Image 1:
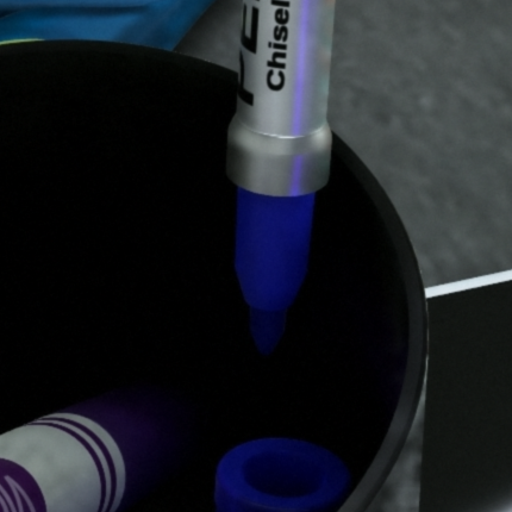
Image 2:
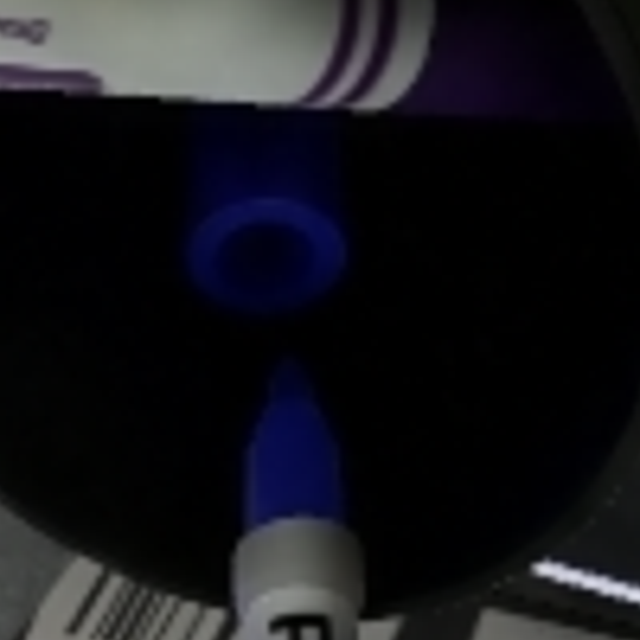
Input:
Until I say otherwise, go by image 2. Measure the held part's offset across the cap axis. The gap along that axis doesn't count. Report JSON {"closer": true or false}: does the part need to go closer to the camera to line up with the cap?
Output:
{"closer": false}
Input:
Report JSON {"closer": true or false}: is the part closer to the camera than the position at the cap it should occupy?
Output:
{"closer": true}
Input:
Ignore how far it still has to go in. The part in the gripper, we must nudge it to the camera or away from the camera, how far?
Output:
Away from the camera, 2.9 mm.
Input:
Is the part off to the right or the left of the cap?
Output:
It's off to the right.
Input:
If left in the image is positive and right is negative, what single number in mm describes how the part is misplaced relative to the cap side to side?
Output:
-2.0 mm
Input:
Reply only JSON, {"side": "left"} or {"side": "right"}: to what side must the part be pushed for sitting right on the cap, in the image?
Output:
{"side": "left"}
